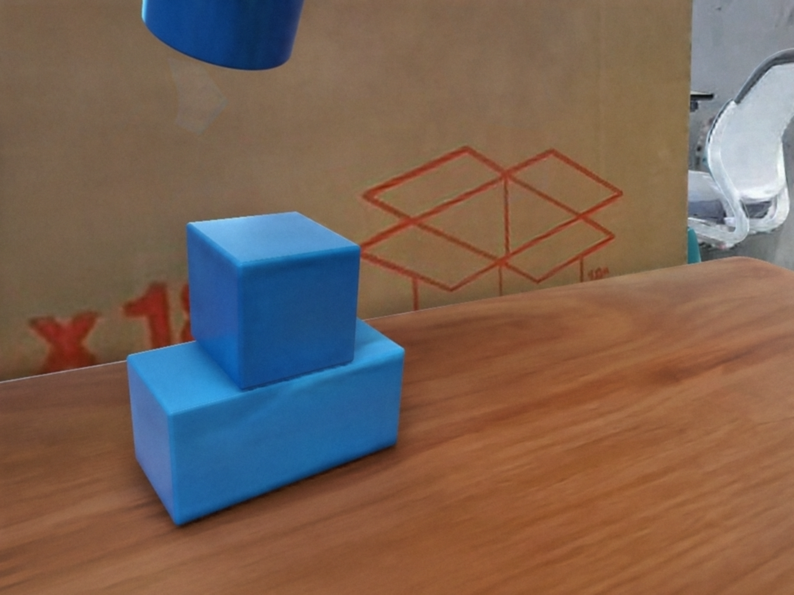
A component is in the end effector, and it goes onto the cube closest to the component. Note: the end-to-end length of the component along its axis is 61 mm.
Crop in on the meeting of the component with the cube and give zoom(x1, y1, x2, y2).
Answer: zoom(0, 0, 450, 450)
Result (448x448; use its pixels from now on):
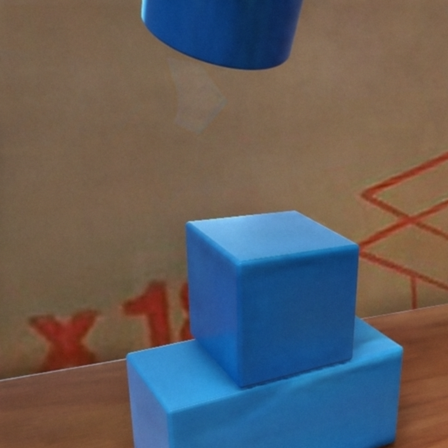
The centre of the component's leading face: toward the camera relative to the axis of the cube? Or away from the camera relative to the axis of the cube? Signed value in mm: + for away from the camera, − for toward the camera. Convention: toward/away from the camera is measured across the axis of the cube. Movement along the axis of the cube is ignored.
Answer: 6
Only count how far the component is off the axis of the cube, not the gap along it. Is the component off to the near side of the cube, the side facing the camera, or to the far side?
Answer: far
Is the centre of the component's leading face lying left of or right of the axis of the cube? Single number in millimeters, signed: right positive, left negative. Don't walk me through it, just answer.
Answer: -11
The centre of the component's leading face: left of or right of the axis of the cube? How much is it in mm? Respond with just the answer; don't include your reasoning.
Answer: left, 11 mm
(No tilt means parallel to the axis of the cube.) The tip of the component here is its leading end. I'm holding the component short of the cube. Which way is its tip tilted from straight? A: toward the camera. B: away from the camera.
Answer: B
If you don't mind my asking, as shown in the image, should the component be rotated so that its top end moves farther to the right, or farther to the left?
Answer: Its top end should move 11° farther to the left.
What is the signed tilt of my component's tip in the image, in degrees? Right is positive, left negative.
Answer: -11°
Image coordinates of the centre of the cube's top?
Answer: (270, 232)
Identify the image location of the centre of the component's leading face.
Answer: (218, 34)
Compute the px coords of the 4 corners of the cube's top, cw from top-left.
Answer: (183, 220), (296, 209), (362, 244), (237, 262)
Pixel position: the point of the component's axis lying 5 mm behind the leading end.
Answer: (222, 10)
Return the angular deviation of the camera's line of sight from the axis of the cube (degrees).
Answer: 72 degrees
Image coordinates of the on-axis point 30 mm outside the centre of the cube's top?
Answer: (271, 94)
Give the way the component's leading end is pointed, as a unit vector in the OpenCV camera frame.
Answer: [-0.33, 0.71, 0.62]
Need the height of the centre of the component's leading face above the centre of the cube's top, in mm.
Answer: 41 mm
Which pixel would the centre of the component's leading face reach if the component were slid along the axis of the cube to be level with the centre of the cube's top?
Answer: (222, 224)
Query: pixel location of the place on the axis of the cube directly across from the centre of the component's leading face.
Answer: (272, 39)
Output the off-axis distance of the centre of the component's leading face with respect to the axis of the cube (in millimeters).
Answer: 12 mm
